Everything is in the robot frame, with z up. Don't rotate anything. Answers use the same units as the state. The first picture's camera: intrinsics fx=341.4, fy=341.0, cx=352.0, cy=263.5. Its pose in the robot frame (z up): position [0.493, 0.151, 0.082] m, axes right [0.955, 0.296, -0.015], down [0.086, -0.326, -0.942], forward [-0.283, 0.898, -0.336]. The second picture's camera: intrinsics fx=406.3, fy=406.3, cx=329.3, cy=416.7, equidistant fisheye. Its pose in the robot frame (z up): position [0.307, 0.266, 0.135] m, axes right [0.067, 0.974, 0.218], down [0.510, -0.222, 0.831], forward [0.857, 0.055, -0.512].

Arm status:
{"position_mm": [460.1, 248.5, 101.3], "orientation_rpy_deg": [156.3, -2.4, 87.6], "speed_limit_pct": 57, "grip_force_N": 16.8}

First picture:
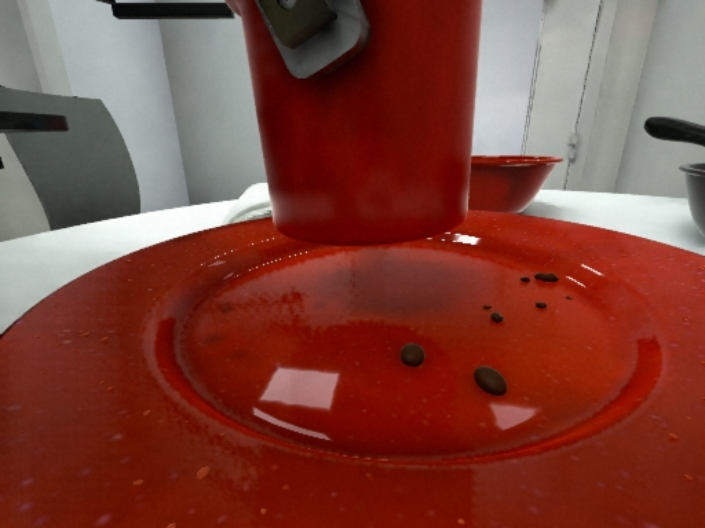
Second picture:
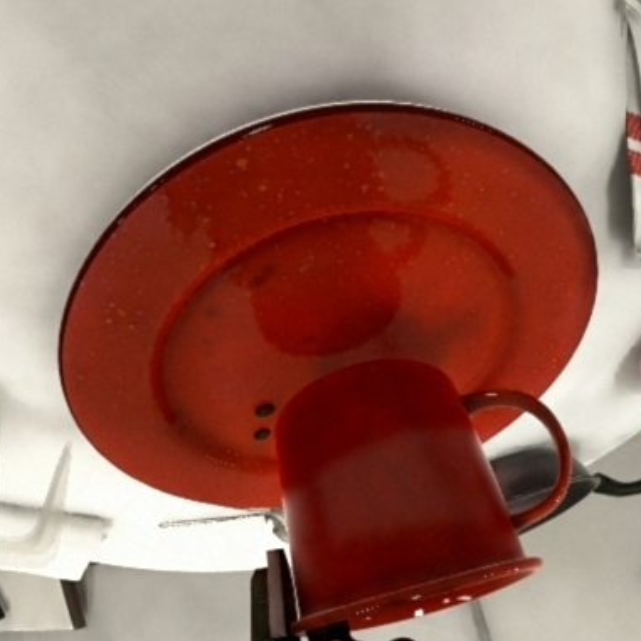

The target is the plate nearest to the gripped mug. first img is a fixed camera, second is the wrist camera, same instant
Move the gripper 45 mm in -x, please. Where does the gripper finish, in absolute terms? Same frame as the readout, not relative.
[415.1, 248.5, 101.3]
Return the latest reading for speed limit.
57%
